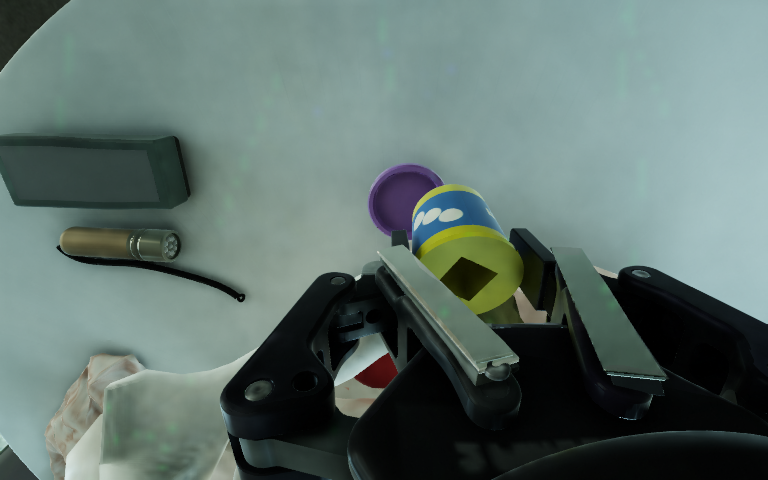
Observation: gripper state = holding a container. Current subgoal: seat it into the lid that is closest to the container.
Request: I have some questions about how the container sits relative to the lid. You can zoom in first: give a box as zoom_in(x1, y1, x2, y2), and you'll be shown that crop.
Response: zoom_in(310, 90, 530, 310)
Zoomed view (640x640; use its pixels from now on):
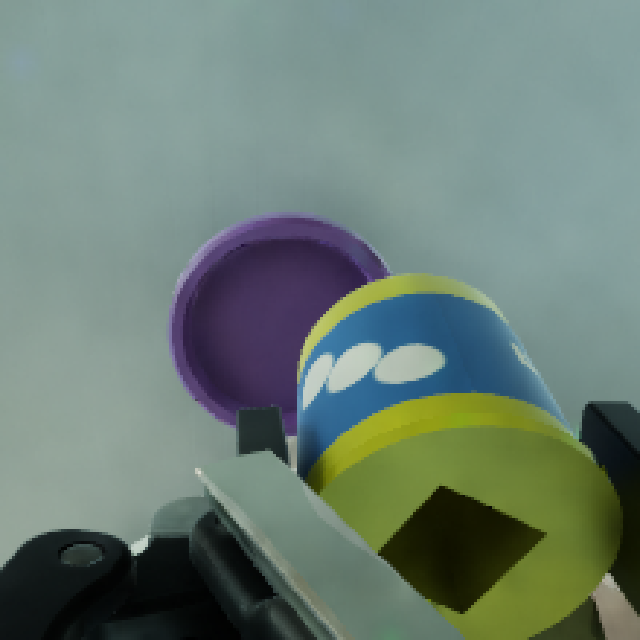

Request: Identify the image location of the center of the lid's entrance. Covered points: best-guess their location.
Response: x=284, y=334

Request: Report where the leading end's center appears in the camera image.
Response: x=403, y=362

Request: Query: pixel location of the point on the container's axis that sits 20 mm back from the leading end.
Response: x=421, y=431

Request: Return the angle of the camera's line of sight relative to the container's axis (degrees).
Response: 36

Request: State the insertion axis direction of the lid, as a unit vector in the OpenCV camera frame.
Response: [0.06, -0.44, 0.90]

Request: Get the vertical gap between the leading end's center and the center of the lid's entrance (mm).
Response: 37.6

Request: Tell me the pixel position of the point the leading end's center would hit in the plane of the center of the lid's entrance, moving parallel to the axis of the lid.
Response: x=385, y=296

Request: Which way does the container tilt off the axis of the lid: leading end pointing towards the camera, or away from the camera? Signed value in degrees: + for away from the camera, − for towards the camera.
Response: -13

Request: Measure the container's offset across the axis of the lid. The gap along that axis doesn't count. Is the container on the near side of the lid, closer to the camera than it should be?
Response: Yes

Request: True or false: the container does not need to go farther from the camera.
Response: False

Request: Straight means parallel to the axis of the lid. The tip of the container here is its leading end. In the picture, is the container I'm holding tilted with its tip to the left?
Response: Yes
